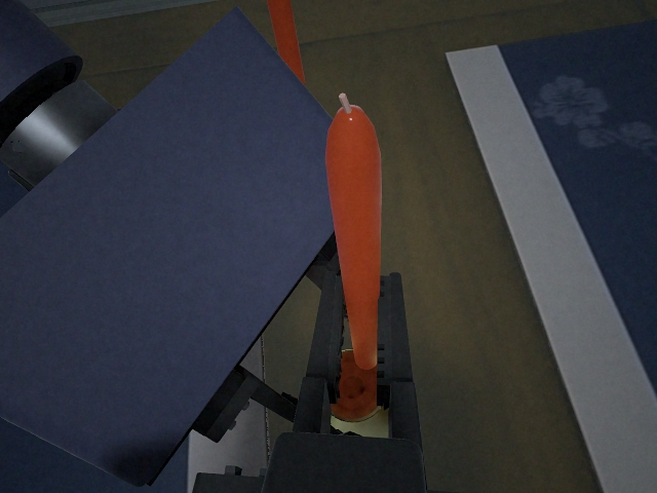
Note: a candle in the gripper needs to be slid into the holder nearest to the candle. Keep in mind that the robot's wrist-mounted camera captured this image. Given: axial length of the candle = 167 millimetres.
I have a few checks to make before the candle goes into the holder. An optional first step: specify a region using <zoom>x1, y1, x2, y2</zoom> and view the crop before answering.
<zoom>270, 290, 460, 480</zoom>
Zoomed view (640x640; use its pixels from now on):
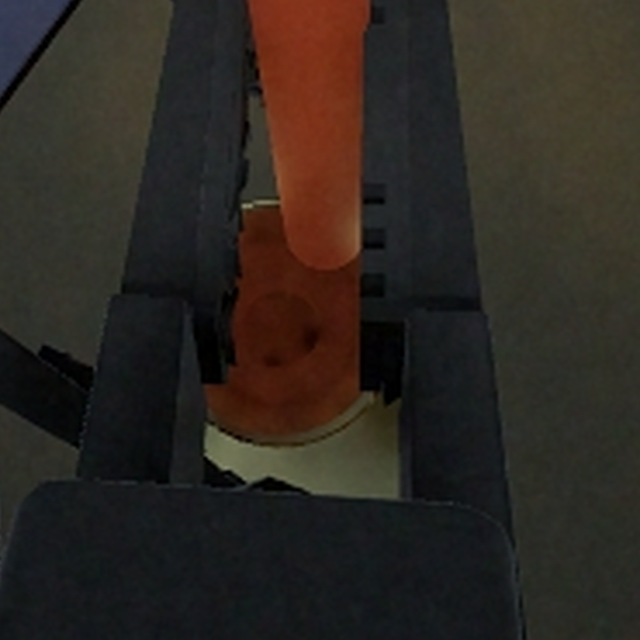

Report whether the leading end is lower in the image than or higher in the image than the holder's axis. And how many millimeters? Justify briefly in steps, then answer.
Leading end at (324, 231), holder at (277, 316)
Gap along the axis ≈ 2.3 mm
Pushed straight in, it lands at (324, 235)
Its miss has a component of 81.0 px toward the top of the picture
Scale that way ≈ 6.96 px/mm
Offset = 81.0 / 6.96 = 11.6 mm
Answer: 11.6 mm higher

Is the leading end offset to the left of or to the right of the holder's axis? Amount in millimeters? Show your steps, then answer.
Leading end at (324, 231), holder at (277, 316)
Gap along the axis ≈ 2.3 mm
Pushed straight in, it lands at (324, 235)
Its miss has a component of 50.3 px right
Scale that way ≈ 6.81 px/mm
Offset = 50.3 / 6.81 = 7.4 mm
Answer: 7.4 mm right

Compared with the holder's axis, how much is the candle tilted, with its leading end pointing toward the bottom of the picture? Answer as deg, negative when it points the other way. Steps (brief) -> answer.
Leading end at (324, 231)
50 mm back along its center line: (317, 130)
If it were straight, that would be at (320, 134)
The difference has a component of 4.4 px toward the top of the picture
At about 8.4 px/mm, that's 4.4 / 8.4 = 0.5 mm
Its top leans asin(0.5 / 50) = 1° that way, so its leading end points toward the bottom of the picture
Answer: 1
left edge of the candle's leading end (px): (285, 232)
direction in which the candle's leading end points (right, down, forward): [0.09, 0.47, 0.88]
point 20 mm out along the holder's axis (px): (271, 290)
